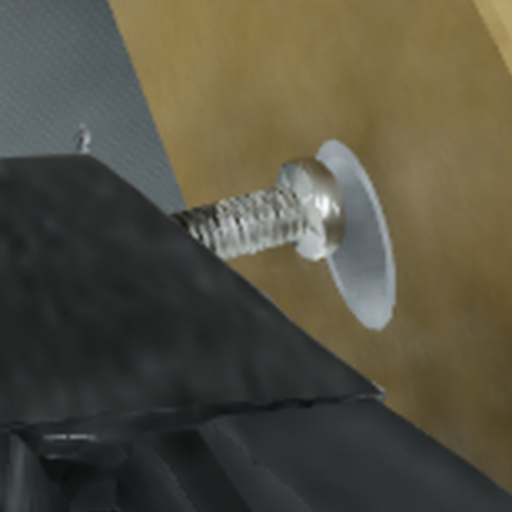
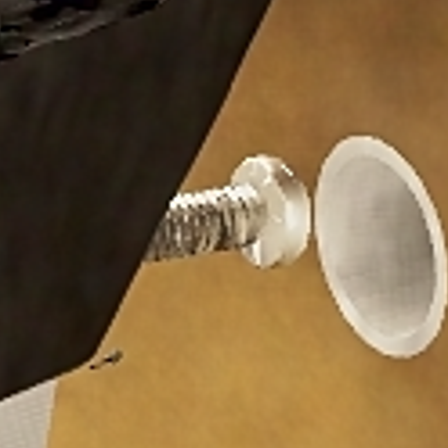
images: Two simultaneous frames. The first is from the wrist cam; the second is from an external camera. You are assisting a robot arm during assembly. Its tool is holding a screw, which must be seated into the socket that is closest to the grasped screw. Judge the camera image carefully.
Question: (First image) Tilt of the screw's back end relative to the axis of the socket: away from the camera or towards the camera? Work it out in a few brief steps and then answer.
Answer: If it were straight, the screw would be seen about 70° from end-on
It's seen about 65° from end-on
Its back end leans 70 - 65 = 5° towards the camera, so its leading end points away from the camera
=> Towards
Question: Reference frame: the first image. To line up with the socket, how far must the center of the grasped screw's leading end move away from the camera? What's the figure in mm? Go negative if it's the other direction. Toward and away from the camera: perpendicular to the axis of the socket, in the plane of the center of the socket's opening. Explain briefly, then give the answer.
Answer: The first image: leading end at (333, 201), socket at (352, 235)
The second image: leading end at (293, 208), socket at (380, 246)
Let g be the gap along the axis, d the offset away from the first image's camera, and s the offset downward in the first image
s ≈ -2.6 mm
In the first image it looks 0.7 mm out along the axis: 0.94 g + 0.34 d = 0.7
In the second image it looks -3.7 mm across the axis (down is positive): 0.92 d - 0.4 s = -3.7
Solving: g = 2.6 mm, d = -5.2 mm
=> 5.2
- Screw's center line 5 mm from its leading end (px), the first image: (268, 218)
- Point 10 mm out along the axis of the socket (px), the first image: (223, 269)
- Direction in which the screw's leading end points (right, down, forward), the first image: [0.92, -0.24, 0.30]
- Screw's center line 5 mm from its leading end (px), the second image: (224, 219)
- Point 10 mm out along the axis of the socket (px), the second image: (246, 281)
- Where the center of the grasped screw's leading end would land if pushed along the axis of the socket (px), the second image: (327, 199)
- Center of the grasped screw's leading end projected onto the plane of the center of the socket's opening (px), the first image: (367, 192)
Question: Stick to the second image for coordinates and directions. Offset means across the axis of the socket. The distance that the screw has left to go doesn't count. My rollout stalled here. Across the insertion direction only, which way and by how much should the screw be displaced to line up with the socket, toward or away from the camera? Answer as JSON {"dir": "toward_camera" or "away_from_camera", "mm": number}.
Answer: {"dir": "toward_camera", "mm": 4.5}
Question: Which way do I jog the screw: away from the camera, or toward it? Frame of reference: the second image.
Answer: toward
